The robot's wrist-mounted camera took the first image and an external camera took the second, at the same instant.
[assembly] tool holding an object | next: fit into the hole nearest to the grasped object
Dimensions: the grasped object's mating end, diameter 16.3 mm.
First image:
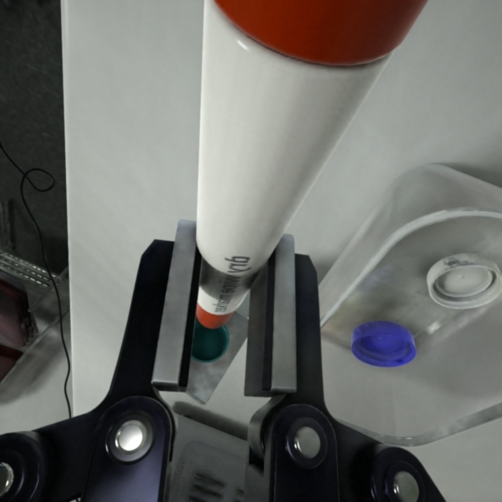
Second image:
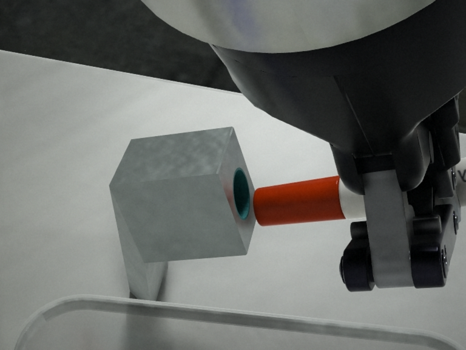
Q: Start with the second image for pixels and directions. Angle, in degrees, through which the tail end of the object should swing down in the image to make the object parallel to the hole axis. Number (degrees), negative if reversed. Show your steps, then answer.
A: Leading end at [259, 207]
50 mm back along its center line: [383, 192]
If it were straight, that would be at [384, 195]
The difference has a component of 3.3 px up in the image
At about 2.65 px/mm, that's 3.3 / 2.65 = 1.2 mm
Its tail end leans asin(1.2 / 50) = 1° that way, so its leading end points down in the image
So: 1

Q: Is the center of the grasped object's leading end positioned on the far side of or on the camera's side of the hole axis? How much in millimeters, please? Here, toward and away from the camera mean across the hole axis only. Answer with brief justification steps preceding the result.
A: Leading end at [259, 207], hole at [241, 193]
Gap along the axis ≈ 3.5 mm
Pushed straight in, it lands at [251, 208]
Its miss has a component of 8.0 px away from the camera
Scale that way ≈ 0.79 px/mm
Offset = 8.0 / 0.79 = 10.1 mm
So: Far side, 10.1 mm

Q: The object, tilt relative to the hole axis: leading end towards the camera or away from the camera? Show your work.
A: If it were straight, the object would be seen about 73° from end-on
It's seen about 70° from end-on
Its tail end leans 73 - 70 = 3° towards the camera, so its leading end points away from the camera
So: Away
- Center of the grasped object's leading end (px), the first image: [213, 311]
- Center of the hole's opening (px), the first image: [206, 338]
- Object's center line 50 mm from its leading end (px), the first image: [223, 277]
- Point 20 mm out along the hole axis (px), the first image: [209, 329]
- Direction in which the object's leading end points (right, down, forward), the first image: [-0.17, 0.39, 0.90]
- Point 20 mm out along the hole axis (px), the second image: [291, 188]
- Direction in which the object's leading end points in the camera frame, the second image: [-0.92, 0.13, 0.36]
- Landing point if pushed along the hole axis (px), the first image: [212, 313]
